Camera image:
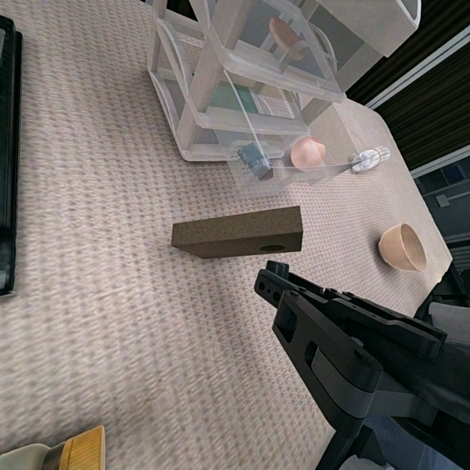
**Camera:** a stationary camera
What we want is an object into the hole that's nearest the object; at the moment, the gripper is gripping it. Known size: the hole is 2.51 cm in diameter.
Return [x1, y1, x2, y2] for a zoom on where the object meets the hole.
[210, 230, 310, 330]
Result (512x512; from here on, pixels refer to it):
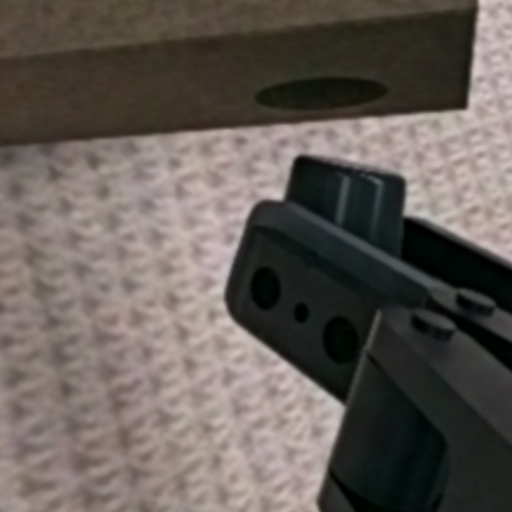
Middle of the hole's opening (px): [320, 95]
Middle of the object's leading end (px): [350, 163]
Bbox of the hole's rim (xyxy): [254, 77, 388, 110]
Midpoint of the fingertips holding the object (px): [345, 273]
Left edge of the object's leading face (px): [294, 152]
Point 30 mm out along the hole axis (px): [333, 255]
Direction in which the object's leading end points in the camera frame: [0.19, -0.98, 0.03]
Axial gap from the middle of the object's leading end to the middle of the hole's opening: 14.2 mm
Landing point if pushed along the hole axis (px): [343, 88]
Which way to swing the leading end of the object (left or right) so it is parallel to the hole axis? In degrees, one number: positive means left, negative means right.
15
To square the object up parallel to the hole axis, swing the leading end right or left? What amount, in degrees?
15 degrees left
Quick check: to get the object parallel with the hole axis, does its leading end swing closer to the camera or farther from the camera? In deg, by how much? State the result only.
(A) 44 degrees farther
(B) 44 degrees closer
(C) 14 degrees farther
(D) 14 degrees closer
C
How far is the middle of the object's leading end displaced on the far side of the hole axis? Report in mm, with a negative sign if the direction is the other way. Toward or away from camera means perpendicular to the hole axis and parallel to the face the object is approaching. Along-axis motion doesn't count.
-3.8
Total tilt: 20 degrees
